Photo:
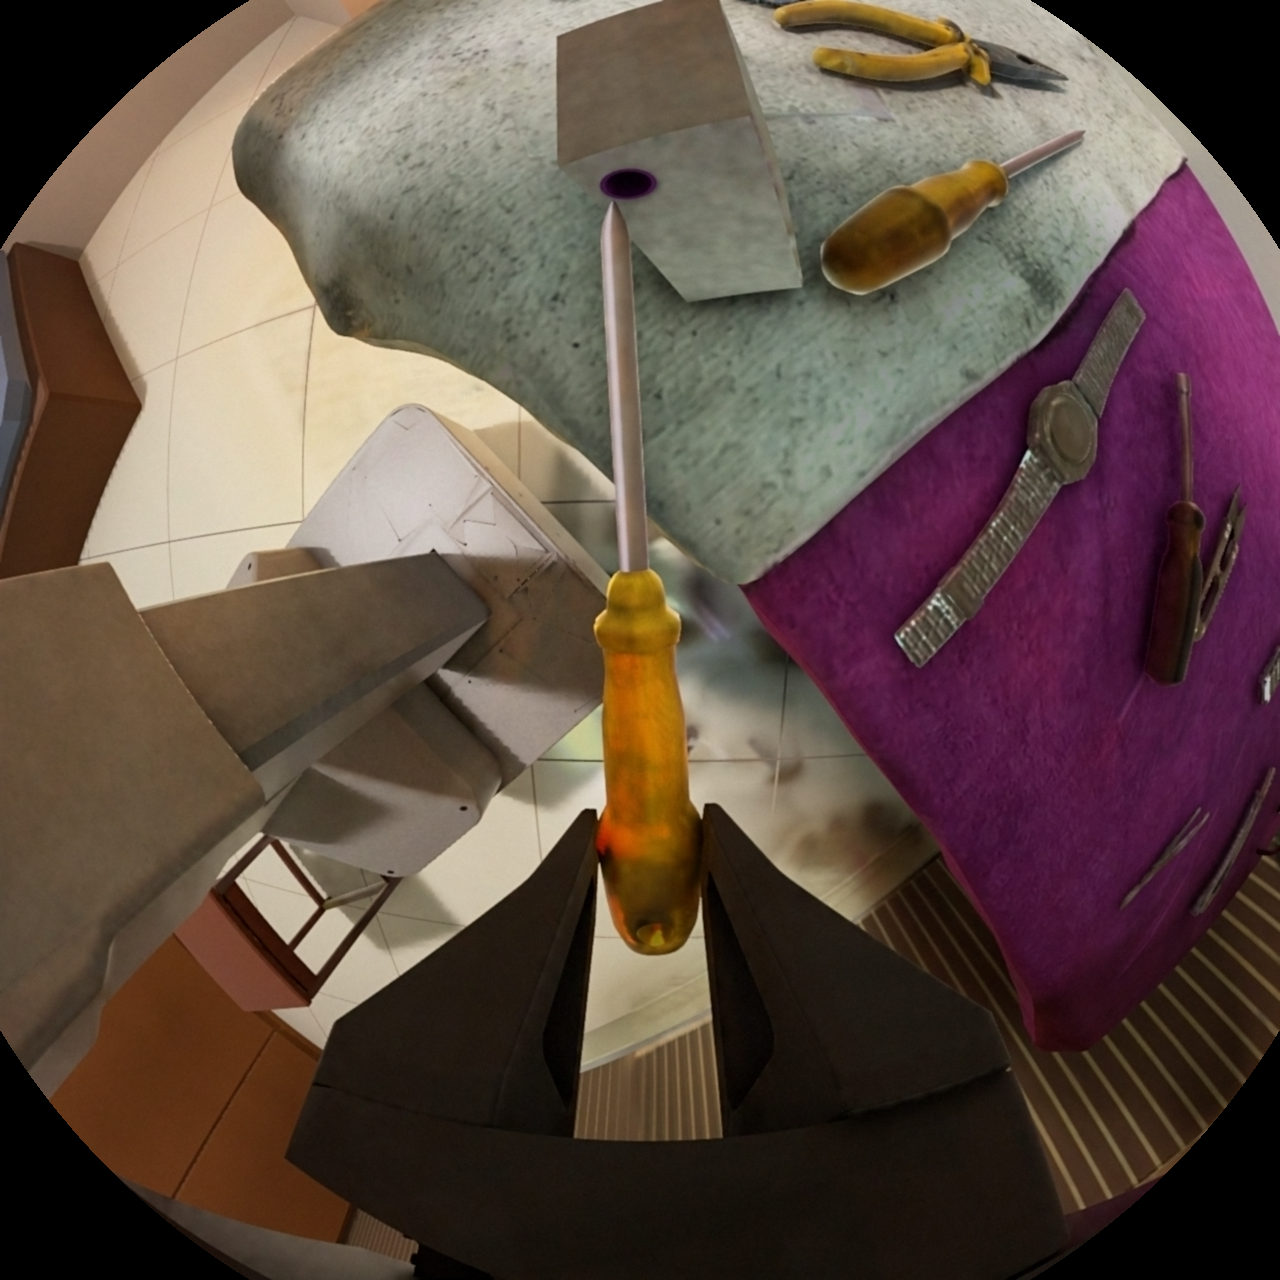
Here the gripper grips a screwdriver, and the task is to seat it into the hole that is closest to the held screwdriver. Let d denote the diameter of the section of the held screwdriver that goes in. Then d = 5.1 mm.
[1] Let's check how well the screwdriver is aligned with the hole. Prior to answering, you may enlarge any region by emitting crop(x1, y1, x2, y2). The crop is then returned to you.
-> crop(530, 170, 740, 380)
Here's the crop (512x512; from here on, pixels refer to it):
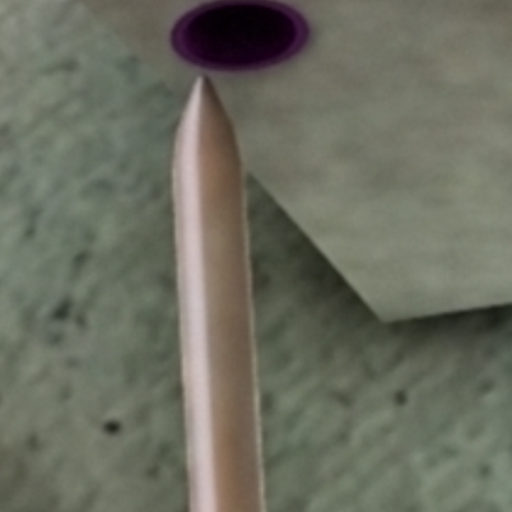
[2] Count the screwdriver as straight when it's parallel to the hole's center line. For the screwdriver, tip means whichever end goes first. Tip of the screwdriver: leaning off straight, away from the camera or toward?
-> Toward
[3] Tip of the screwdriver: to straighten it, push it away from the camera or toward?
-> Away
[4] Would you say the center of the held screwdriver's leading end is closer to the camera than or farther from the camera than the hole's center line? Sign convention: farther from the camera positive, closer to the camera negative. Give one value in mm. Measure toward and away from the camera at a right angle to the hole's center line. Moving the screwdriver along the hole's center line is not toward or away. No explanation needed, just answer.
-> 0.3
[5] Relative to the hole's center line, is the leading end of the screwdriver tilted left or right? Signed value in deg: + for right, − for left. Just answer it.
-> 1
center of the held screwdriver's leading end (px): (203, 79)
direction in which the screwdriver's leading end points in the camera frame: [-0.05, -0.96, -0.29]
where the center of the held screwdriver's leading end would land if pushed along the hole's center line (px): (200, 40)
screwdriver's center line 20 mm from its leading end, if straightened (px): (218, 293)
